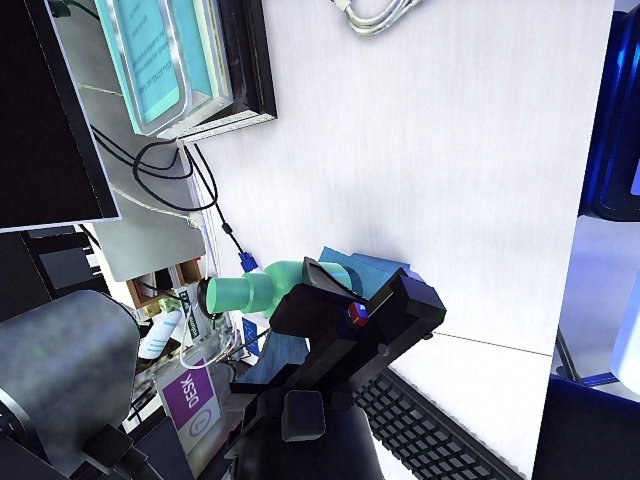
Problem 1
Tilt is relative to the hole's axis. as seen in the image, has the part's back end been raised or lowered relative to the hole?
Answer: it's been lowered.
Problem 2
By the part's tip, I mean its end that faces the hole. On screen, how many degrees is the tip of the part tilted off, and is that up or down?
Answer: 11°, up
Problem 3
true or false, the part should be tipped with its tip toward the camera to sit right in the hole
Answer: false
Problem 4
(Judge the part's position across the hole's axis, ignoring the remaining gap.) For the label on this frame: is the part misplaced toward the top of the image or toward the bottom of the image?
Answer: Top
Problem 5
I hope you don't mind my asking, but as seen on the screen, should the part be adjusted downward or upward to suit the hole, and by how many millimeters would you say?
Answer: Downward, 3.1 mm
